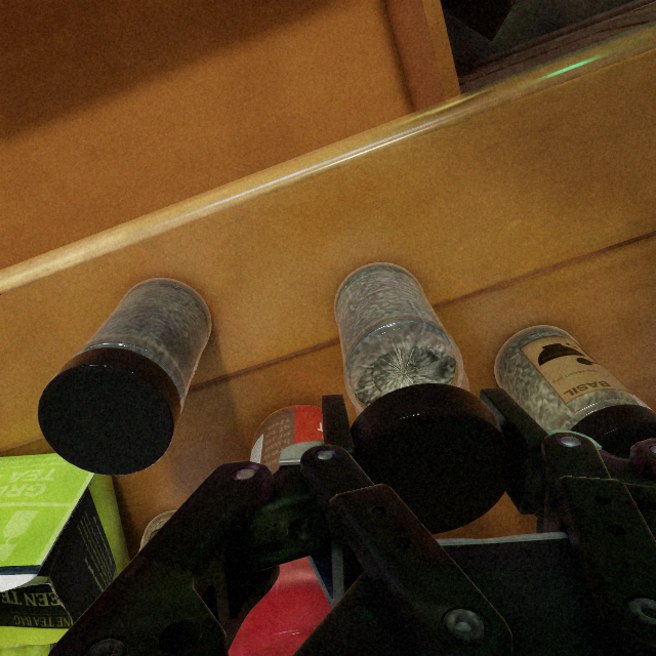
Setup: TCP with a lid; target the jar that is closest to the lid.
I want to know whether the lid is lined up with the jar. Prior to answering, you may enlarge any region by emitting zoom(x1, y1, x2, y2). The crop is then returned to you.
zoom(240, 260, 530, 550)
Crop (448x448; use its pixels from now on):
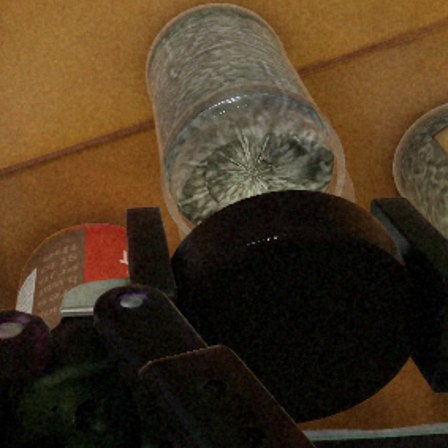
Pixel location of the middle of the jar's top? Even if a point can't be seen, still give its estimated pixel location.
(254, 180)
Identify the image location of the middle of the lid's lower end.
(280, 288)
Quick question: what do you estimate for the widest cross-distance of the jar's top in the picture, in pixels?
186
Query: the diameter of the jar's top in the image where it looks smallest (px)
158
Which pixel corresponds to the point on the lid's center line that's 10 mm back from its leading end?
(292, 325)
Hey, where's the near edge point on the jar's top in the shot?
(227, 101)
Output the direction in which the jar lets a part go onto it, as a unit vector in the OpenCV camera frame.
[-0.05, -0.41, 0.91]
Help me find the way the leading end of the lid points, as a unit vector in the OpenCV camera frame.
[-0.05, -0.47, 0.88]
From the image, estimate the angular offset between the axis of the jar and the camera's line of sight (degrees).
31
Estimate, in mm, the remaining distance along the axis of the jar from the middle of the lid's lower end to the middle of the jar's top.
44.0 mm
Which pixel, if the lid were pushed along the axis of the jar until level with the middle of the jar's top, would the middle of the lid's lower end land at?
(242, 175)
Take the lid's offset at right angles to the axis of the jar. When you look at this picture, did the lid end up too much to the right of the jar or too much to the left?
left
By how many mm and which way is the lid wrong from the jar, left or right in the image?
2.2 mm left
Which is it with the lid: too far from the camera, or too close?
Too close to the camera, 2.6 mm.
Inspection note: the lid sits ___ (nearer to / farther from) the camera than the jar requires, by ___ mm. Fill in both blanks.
Nearer to, 2.6 mm
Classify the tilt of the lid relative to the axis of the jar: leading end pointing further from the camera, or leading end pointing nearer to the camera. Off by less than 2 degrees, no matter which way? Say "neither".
Nearer
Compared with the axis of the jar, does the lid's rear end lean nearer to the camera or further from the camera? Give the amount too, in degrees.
4 degrees further
